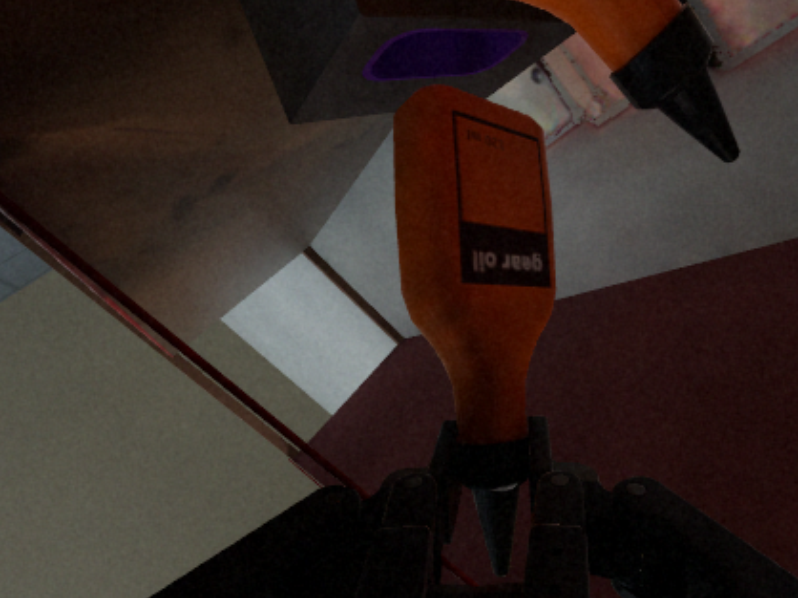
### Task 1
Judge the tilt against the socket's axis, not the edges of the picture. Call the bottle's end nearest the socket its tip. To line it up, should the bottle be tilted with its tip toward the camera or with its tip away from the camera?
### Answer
Tilt it 17° with its tip toward the camera.
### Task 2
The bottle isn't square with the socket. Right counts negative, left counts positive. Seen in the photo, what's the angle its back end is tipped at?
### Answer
14°
